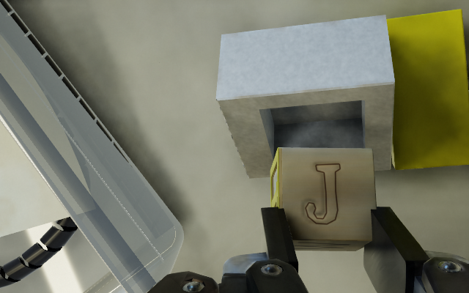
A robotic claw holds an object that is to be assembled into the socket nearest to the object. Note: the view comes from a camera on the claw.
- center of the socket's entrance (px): (314, 133)
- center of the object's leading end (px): (317, 160)
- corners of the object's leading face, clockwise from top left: (276, 146), (373, 147), (353, 171), (270, 170)
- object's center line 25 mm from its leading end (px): (320, 233)
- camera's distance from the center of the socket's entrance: 19.4 cm
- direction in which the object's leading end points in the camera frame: [0.01, -0.95, 0.30]
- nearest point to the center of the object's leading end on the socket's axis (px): (316, 164)
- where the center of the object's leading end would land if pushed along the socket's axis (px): (316, 128)
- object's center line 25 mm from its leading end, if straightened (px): (320, 227)
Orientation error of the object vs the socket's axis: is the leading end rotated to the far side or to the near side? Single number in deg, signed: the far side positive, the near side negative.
-15
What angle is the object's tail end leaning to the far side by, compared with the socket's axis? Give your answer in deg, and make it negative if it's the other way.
15
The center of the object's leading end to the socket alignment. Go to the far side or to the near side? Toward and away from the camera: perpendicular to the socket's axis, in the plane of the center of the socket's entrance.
far side
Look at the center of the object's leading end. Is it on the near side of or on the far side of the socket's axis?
near side
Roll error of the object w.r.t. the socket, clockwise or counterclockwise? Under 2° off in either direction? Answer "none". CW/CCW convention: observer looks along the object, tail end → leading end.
clockwise
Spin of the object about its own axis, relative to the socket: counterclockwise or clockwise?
clockwise
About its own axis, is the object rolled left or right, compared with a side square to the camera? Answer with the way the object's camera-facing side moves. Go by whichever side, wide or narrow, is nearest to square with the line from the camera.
right
